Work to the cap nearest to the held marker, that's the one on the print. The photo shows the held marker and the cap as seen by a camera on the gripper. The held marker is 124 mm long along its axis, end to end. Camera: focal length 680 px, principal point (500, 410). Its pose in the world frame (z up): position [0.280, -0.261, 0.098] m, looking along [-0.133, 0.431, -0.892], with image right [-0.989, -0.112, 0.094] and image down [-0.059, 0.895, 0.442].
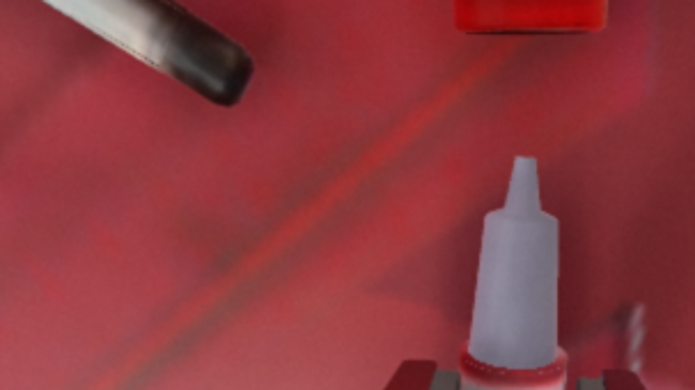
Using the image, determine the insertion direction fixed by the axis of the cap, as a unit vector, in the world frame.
[0.12, -0.99, 0.02]

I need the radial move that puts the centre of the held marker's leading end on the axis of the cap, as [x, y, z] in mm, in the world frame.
[0.1, 0.0, 1.9]

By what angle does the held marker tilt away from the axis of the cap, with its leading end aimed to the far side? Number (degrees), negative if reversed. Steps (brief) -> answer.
If it were straight, the held marker would be seen about 97° from end-on
It's seen about 95° from end-on
Its tail end leans 97 - 95 = 2° to the near side, so its leading end points to the far side
Answer: 2

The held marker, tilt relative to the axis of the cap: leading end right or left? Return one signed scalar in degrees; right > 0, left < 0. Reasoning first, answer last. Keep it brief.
Leading end at (525, 157)
20 mm back along its center line: (513, 320)
If it were straight, that would be at (524, 319)
The difference has a component of 10.3 px left
At about 7.66 px/mm, that's 10.3 / 7.66 = 1.3 mm
Its tail end leans asin(1.3 / 20) = 4° that way, so its leading end points right
Answer: 4
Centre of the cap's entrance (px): (529, 32)
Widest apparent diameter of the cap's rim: 129 px
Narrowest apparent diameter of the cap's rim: 4 px
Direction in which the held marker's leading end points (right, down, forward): [0.06, -0.90, -0.43]
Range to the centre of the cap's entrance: 8.3 cm
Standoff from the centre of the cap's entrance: 12.8 mm
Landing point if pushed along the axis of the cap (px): (527, 33)
